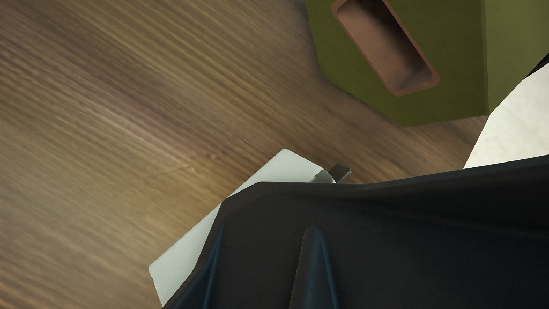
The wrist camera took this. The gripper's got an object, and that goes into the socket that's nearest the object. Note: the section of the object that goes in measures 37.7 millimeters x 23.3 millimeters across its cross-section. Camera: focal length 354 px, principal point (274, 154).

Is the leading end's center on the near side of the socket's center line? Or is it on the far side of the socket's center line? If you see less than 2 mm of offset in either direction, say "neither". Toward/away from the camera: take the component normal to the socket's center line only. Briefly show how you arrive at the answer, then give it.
Leading end at (353, 182), socket at (381, 42)
Gap along the axis ≈ 49.4 mm
Pushed straight in, it lands at (458, 79)
Its miss has a component of 28.6 px to the near side
Scale that way ≈ 2.01 px/mm
Offset = 28.6 / 2.01 = 14.2 mm
So: near side
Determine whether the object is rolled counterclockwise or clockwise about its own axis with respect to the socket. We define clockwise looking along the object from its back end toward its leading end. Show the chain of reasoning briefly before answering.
Across its leading end, its midline runs from (344, 165) to (362, 198)
Matched to the socket, that would run from (339, 163) to (367, 200)
So it's rolled about 22° clockwise
So: clockwise
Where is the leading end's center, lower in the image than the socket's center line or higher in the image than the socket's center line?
lower
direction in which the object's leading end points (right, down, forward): [0.74, -0.65, 0.20]
